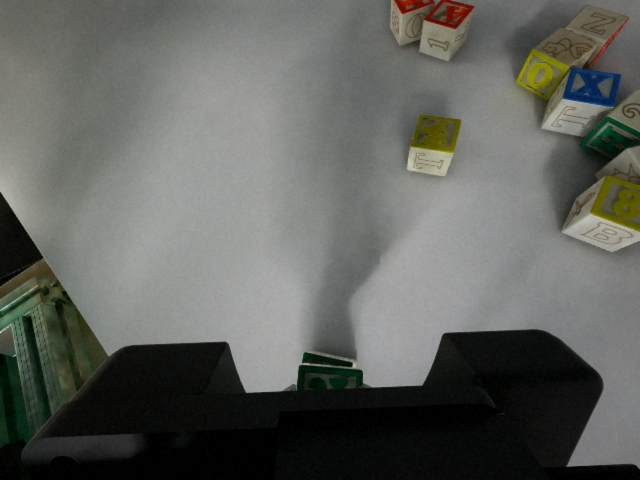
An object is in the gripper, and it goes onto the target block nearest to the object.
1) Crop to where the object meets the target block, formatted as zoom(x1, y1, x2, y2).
zoom(270, 320, 430, 480)
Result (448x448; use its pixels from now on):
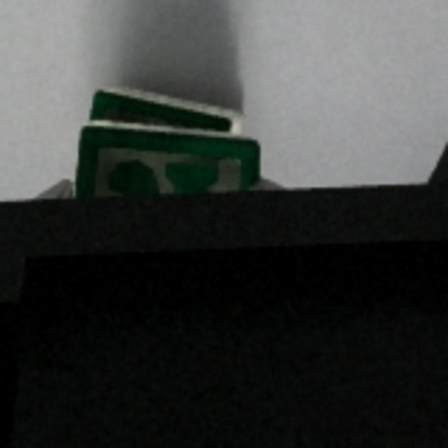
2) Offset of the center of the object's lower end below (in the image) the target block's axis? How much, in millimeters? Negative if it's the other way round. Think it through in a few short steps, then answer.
Leading end at [159, 210], target block at [148, 181]
Gap along the axis ≈ 5.2 mm
Pushed straight on, it lands at [163, 206]
Its miss has a component of 25.2 px toward the bottom of the picture
Scale that way ≈ 5.58 px/mm
Offset = 25.2 / 5.58 = 4.5 mm
=> 4.5
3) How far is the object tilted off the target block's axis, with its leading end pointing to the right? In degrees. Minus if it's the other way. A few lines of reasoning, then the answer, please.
Leading end at [159, 210]
10 mm back along its center line: [160, 217]
If it were straight, that would be at [150, 218]
The difference has a component of 10.3 px to the right
At about 5.43 px/mm, that's 10.3 / 5.43 = 1.9 mm
Its back end leans asin(1.9 / 10) = 11° that way, so its leading end points to the left
=> -11
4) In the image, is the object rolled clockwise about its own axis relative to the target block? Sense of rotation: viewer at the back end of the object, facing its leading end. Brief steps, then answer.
Across its leading end, its midline runs from [81, 203] to [237, 217]
Matched to the target block, that would run from [83, 193] to [237, 227]
So it's rolled about 6° anticlockwise
=> no
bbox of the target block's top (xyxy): [62, 87, 233, 284]
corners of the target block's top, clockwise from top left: [93, 87], [233, 118], [210, 284], [62, 244]
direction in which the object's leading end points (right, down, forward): [0.00, 0.37, 0.93]
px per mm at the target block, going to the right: 4.9
